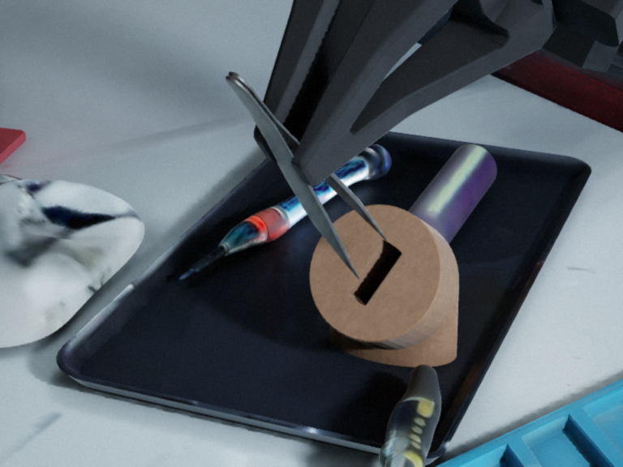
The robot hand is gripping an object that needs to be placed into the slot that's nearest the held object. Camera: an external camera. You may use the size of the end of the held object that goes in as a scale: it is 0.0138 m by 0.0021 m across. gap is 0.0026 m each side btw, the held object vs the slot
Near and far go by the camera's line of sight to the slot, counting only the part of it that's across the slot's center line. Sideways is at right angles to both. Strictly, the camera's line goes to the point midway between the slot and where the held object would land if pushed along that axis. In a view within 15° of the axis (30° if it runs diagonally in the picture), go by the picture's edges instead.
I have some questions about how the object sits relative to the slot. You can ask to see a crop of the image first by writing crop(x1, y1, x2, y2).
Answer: crop(290, 160, 470, 340)
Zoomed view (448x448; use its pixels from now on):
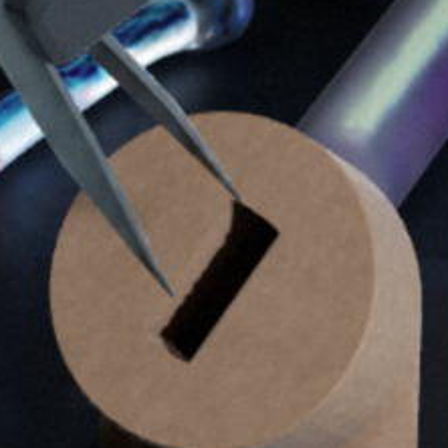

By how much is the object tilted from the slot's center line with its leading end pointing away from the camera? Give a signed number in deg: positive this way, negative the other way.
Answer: 1

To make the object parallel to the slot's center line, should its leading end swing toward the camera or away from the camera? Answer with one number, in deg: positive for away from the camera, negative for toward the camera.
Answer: -1

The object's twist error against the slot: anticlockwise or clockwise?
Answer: The twist error is anticlockwise.

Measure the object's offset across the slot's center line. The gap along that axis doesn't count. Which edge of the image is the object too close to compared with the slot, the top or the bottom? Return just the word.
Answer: top

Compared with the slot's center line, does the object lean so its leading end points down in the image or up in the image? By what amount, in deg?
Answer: 9° down

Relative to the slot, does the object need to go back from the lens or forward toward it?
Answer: Back from the lens, 2.1 mm.

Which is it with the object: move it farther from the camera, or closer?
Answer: Move it farther from the camera, 2.1 mm.

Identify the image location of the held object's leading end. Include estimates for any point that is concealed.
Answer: [206, 247]

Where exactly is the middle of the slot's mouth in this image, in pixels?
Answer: [210, 281]

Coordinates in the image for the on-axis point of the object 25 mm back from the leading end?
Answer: [156, 180]

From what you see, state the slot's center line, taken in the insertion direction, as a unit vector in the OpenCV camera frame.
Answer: [0.34, 0.18, 0.92]

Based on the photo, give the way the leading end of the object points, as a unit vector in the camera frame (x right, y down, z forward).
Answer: [0.25, 0.30, 0.92]

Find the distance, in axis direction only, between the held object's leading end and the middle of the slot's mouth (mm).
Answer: 12.0

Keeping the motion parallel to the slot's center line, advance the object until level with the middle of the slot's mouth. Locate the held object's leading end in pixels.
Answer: [238, 264]

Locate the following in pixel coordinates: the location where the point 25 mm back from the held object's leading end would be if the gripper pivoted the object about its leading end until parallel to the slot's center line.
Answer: [135, 209]

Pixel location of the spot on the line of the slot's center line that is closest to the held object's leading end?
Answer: [177, 264]

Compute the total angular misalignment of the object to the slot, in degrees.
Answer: 9
